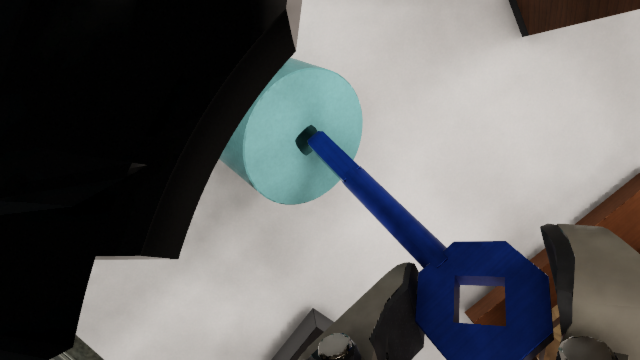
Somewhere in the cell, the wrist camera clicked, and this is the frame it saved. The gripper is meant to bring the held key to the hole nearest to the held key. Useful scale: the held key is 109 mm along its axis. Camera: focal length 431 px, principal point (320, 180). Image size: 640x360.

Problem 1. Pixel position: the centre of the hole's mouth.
(308, 140)
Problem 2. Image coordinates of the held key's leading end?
(315, 139)
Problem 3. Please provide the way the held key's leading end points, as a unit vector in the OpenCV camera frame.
[-0.50, -0.55, 0.67]
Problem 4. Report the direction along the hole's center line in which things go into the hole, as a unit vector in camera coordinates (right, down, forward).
[-0.57, -0.37, 0.73]
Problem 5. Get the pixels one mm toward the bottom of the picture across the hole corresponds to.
2.4
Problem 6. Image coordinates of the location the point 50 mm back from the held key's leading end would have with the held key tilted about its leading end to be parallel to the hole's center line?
(400, 185)
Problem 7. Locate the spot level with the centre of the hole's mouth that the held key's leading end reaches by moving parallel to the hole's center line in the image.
(311, 137)
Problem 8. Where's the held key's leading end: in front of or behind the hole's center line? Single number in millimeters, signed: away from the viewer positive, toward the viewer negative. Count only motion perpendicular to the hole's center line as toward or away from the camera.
1
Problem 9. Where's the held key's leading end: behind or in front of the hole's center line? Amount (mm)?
Behind, 1 mm
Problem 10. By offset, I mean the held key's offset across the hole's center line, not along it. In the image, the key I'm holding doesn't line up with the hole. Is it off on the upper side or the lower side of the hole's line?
upper
